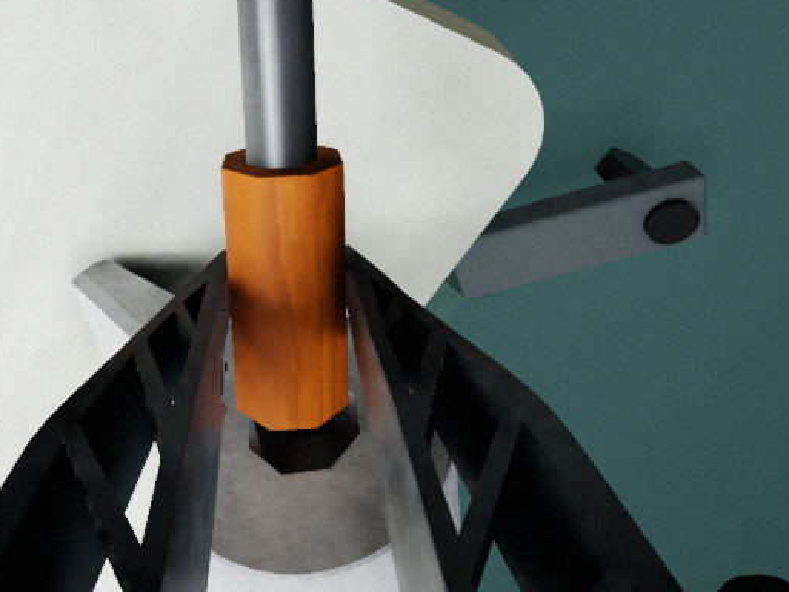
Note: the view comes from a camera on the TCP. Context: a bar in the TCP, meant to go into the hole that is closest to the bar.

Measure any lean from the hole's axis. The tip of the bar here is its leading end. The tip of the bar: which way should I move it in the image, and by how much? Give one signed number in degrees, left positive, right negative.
-9.7°
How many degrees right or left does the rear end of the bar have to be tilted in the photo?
9.7° left.
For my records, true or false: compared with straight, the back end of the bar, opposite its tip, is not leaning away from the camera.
False
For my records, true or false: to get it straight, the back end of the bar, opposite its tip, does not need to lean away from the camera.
True
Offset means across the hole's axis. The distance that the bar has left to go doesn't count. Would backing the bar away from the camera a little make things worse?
No
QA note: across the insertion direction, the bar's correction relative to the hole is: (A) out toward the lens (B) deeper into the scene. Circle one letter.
B
